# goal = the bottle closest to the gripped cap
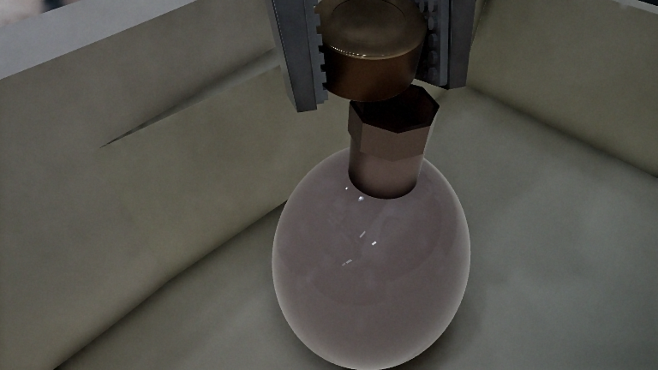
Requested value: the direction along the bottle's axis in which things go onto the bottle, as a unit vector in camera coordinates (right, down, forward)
[-0.01, 0.67, 0.75]

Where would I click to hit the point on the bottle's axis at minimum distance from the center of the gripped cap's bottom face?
(396, 90)

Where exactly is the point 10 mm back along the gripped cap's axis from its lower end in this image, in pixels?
(366, 34)

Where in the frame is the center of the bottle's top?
(394, 103)

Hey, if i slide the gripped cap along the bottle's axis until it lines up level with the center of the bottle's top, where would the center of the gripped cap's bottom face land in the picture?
(361, 78)

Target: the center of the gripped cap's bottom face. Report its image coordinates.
(363, 66)

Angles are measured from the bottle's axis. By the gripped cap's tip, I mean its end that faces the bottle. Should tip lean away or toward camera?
toward

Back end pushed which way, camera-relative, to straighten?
Away from the camera.

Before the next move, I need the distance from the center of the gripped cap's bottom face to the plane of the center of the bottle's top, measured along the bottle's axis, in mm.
4 mm

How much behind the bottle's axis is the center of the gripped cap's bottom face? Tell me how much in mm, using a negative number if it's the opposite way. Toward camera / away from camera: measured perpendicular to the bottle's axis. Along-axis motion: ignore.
10

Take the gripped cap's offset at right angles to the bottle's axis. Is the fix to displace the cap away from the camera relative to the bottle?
No

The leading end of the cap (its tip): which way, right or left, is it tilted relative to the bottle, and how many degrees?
Left, 2°

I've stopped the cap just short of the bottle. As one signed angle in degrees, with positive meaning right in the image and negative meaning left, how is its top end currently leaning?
2°

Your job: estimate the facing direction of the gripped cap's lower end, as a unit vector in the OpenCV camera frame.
[-0.02, 0.55, 0.83]

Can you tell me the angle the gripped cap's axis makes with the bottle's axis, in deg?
8°
